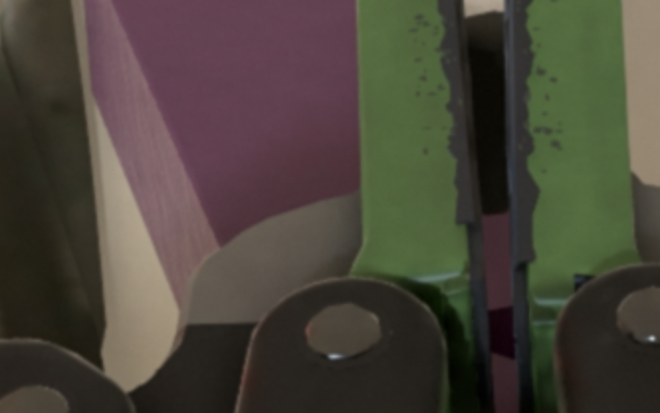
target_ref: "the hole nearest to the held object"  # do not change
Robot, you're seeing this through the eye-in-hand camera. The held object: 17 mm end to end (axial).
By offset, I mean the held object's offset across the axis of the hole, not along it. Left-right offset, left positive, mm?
3 mm

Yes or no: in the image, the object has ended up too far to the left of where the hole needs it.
Yes

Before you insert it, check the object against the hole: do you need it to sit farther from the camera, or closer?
Farther

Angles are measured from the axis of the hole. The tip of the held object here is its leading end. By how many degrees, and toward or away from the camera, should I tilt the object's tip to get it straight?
7 degrees, away from the camera.
